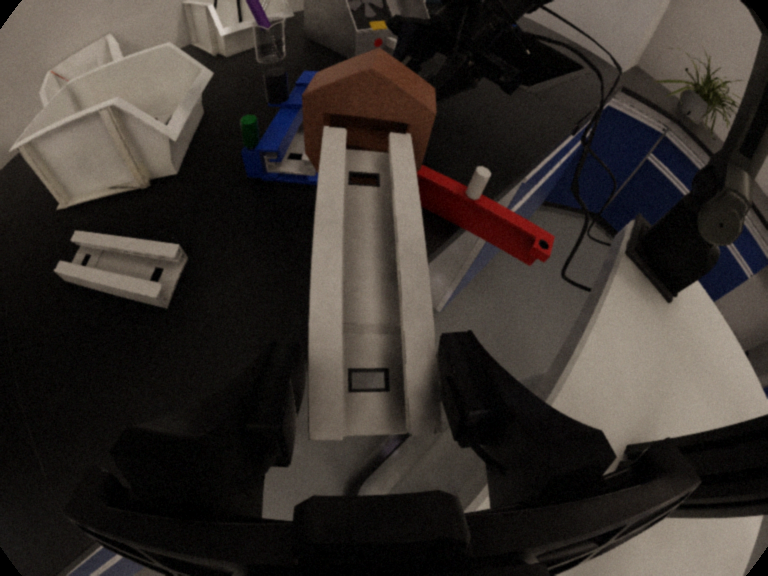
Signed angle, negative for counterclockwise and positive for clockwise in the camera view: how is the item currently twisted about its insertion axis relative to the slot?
3.4°

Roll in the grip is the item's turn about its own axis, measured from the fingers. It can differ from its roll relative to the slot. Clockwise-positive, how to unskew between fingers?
-8.9°

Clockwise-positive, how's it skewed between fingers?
+8.9°

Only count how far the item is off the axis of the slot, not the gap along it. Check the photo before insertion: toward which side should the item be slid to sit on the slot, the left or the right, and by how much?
The left, 1.5 mm

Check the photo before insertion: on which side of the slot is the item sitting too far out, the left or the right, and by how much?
The right, 1.5 mm

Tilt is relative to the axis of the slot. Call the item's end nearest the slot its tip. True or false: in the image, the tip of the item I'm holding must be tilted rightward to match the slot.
True

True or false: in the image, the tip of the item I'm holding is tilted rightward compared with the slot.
False

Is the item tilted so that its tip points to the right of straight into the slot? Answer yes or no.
no

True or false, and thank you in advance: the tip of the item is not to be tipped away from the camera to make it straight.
False
